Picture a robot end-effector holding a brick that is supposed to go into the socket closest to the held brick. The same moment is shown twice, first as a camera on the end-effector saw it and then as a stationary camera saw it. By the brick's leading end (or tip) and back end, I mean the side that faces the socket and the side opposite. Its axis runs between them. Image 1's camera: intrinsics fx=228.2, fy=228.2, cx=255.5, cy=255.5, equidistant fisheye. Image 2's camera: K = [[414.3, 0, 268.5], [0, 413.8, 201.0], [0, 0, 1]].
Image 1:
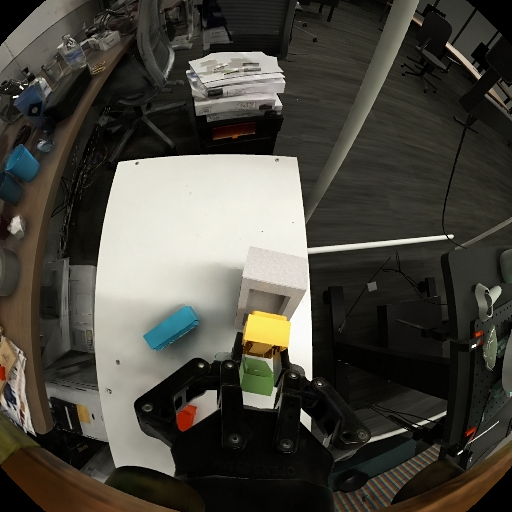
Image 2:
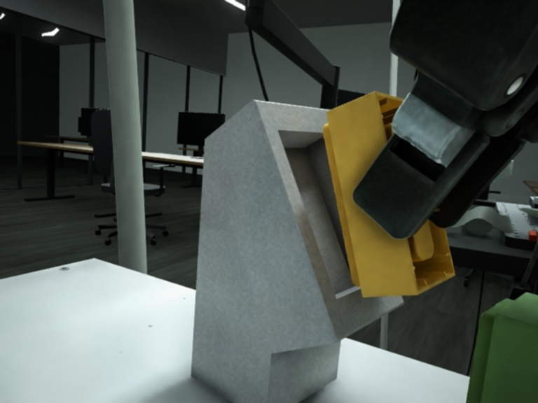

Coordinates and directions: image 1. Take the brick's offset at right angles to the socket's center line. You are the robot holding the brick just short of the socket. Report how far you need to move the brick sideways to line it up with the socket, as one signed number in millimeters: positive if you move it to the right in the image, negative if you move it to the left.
-1.8 mm
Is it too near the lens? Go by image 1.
No
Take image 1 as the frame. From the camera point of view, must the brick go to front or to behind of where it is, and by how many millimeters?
To front, 2.1 mm
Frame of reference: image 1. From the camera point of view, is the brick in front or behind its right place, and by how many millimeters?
Behind, 2.1 mm
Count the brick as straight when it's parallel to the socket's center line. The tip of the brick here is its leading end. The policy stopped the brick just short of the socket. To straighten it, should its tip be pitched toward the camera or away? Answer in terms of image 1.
Its tip should be pitched away from the camera.
